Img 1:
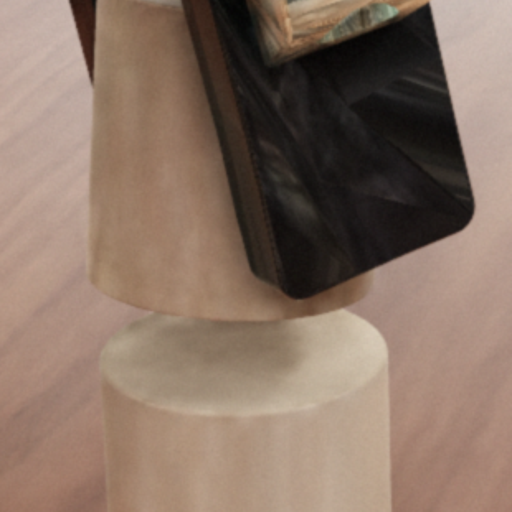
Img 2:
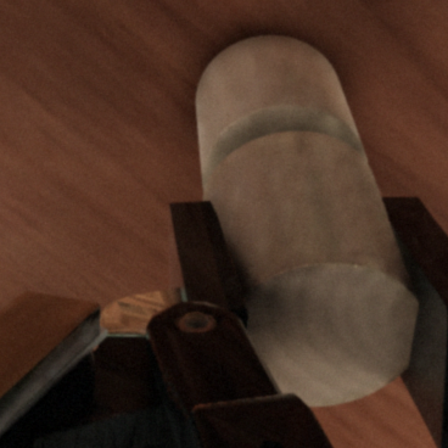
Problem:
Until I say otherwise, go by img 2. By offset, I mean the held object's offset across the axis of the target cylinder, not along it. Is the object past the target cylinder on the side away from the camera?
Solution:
No

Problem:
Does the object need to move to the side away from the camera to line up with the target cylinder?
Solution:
Yes

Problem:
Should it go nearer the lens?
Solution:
No

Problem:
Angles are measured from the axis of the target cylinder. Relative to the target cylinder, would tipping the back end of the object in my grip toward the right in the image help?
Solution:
No

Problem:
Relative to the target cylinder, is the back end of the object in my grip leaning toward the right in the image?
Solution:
Yes

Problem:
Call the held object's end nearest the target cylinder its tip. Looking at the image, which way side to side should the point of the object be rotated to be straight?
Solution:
Right

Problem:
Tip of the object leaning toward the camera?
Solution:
Yes

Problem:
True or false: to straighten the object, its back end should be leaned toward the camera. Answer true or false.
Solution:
true
